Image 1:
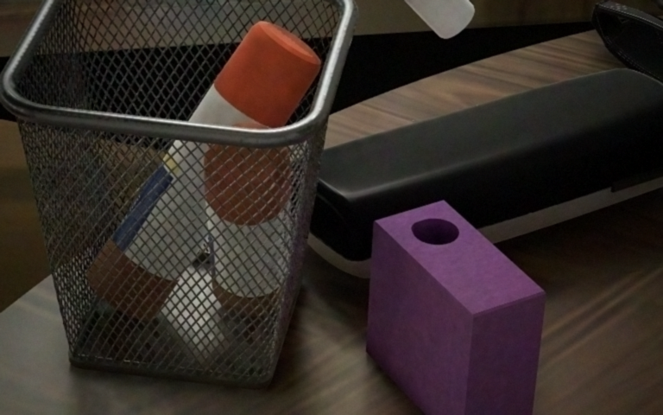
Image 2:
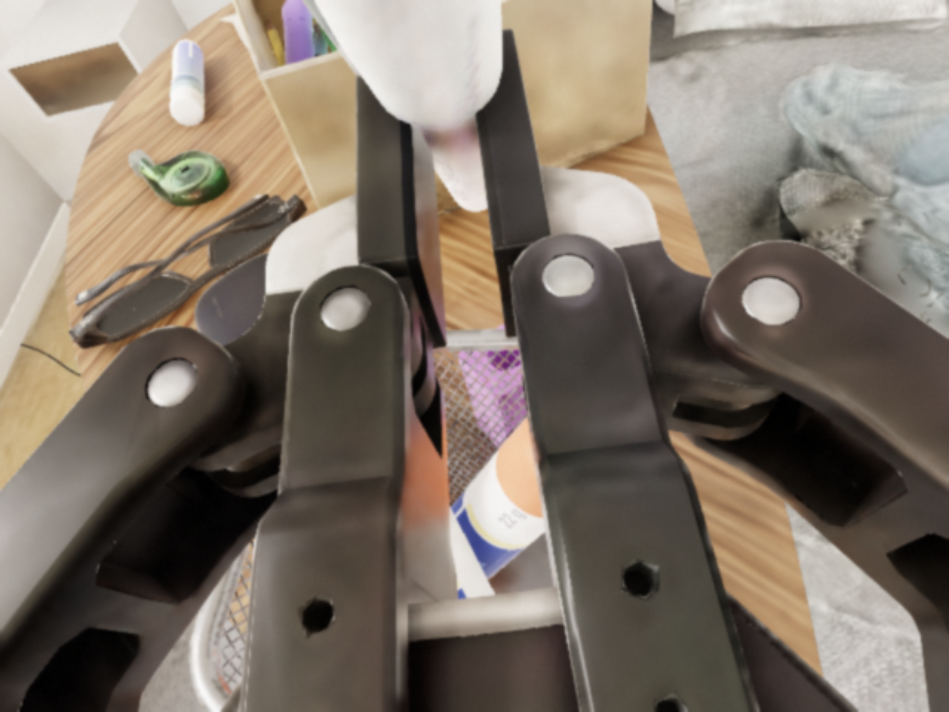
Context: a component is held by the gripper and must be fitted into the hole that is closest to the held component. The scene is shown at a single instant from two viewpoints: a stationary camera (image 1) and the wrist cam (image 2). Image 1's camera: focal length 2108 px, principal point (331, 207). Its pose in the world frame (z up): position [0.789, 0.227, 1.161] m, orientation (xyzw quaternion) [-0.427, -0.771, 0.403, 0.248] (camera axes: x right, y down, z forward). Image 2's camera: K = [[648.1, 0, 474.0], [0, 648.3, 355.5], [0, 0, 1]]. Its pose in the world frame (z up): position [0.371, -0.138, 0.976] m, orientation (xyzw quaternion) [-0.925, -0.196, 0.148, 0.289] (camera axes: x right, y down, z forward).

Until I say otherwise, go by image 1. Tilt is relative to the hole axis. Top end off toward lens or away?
toward
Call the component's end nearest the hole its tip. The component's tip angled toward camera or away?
away
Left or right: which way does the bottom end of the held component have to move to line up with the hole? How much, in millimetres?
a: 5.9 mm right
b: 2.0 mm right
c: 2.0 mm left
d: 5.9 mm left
c
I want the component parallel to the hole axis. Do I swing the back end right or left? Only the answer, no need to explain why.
Right
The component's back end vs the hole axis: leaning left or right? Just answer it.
Left
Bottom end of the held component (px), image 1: (458, 22)
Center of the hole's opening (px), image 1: (435, 231)
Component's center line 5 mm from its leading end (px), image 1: (447, 11)
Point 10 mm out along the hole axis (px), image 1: (437, 205)
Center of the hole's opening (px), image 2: (506, 353)
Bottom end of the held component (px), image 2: (476, 187)
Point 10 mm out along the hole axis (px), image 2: (503, 337)
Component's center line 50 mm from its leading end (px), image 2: (463, 148)
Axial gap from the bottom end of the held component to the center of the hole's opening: 75.7 mm
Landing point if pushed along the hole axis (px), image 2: (508, 349)
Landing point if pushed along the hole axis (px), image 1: (441, 232)
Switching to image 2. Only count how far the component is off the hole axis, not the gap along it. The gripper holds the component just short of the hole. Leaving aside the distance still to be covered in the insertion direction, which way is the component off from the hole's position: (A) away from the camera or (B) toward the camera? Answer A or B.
A
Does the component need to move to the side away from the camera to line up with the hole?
No
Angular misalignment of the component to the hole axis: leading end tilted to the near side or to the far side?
Far side
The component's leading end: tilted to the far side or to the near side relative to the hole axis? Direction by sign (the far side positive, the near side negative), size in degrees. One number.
+42.8
